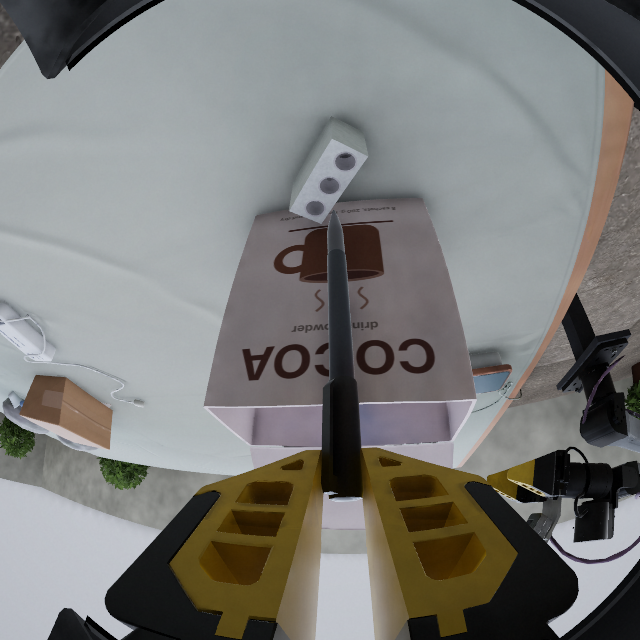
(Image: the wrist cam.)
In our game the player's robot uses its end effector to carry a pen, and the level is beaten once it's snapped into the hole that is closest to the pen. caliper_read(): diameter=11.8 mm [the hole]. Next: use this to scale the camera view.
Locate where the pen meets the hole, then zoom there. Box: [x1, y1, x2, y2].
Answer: [270, 160, 380, 270]
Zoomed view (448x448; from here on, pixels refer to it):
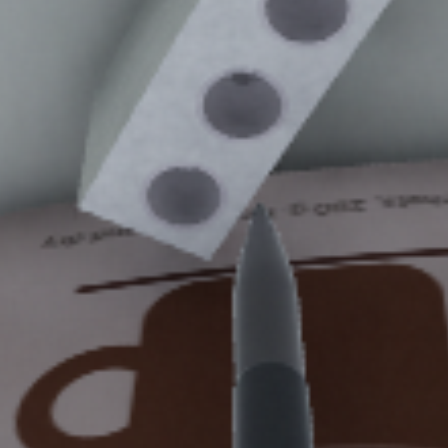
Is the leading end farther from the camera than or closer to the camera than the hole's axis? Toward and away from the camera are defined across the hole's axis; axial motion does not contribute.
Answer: farther
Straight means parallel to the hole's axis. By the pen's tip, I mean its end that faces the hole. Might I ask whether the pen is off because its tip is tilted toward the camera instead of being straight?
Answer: No
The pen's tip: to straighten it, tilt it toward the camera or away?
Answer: Toward, by 5°.
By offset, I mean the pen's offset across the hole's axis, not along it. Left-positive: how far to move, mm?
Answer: 2.5 mm
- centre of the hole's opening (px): (242, 106)
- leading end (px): (260, 204)
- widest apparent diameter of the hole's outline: 79 px
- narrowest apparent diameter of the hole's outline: 65 px
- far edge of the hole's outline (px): (242, 138)
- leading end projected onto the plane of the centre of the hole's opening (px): (258, 121)
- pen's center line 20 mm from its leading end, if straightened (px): (261, 295)
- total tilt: 5°
